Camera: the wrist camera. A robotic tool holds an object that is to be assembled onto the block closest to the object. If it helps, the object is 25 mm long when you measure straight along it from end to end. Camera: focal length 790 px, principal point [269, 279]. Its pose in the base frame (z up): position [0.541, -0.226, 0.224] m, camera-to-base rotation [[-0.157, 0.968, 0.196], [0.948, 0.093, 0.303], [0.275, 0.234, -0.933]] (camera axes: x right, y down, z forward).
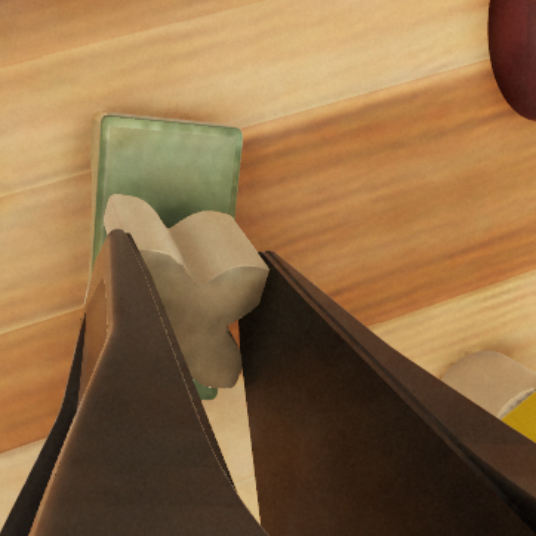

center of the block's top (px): [163, 267]
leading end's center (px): [158, 261]
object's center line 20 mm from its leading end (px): [180, 309]
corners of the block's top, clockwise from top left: [101, 114], [245, 129], [218, 402], [84, 403]
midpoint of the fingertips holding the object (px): [180, 253]
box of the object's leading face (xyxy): [81, 191, 234, 323]
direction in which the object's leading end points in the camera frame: [-0.31, -0.43, 0.85]
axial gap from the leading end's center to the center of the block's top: 16 mm
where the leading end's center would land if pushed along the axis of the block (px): [147, 245]

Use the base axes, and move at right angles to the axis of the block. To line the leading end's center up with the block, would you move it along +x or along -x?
+x

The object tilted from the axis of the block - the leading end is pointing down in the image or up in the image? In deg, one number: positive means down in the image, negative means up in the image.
-12

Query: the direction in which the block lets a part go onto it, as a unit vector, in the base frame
[0.00, 0.00, -1.00]

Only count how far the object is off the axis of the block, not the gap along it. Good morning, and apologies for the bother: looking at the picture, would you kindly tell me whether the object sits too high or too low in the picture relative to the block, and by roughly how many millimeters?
Too high, by 5 mm

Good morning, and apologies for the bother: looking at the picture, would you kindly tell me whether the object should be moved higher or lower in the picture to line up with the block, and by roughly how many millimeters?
Lower, by 5 mm

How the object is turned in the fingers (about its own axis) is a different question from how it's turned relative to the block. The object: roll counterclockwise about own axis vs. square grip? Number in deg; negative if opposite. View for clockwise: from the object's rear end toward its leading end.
-1

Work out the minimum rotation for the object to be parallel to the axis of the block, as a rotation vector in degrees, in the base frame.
[4, -12, 0]

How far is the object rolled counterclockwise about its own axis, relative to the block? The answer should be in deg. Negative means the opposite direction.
-7

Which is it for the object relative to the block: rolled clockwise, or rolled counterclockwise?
clockwise

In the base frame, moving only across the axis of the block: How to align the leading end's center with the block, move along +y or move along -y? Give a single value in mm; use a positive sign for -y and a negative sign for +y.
-4

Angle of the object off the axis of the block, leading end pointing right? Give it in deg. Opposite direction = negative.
-2
